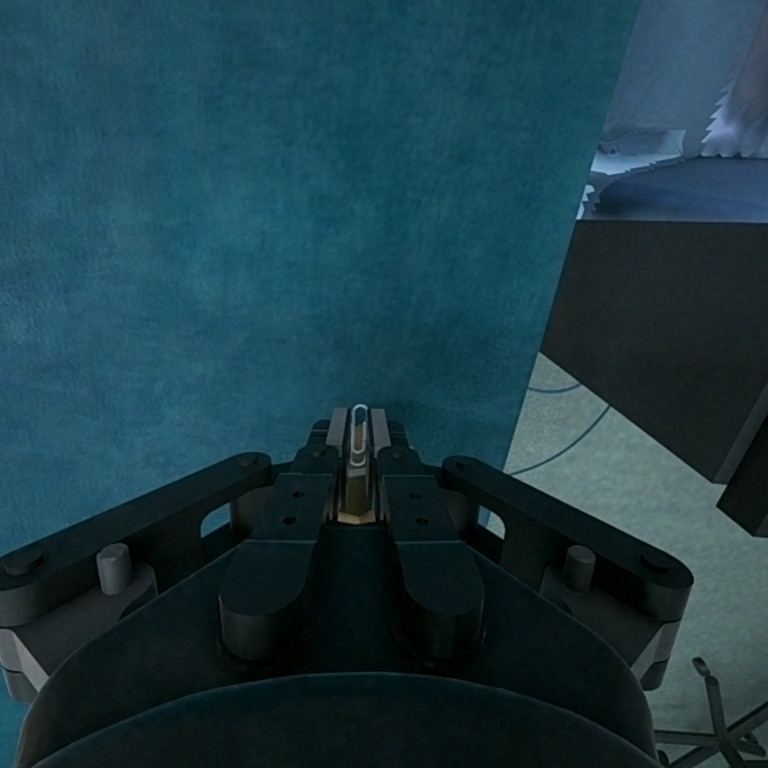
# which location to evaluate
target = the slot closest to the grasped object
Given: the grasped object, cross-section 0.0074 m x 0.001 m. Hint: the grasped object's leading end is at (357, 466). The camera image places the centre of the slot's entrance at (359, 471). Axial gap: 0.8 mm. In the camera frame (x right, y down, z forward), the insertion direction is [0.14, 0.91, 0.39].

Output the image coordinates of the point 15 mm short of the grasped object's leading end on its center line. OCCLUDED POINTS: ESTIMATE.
(358, 434)
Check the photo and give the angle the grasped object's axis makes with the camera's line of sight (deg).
57
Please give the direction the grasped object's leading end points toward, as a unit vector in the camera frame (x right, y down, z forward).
[-0.05, 0.93, 0.37]
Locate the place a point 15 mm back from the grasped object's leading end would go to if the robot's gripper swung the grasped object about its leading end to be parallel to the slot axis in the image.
(351, 434)
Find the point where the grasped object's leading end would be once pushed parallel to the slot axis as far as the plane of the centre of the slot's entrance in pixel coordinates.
(358, 467)
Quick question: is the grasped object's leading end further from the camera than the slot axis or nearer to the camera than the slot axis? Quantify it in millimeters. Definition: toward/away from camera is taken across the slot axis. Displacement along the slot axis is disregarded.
3.3 mm further
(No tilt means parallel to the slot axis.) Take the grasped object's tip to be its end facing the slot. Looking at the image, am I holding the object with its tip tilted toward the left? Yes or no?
Yes
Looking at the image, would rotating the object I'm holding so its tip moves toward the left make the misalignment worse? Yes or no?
Yes
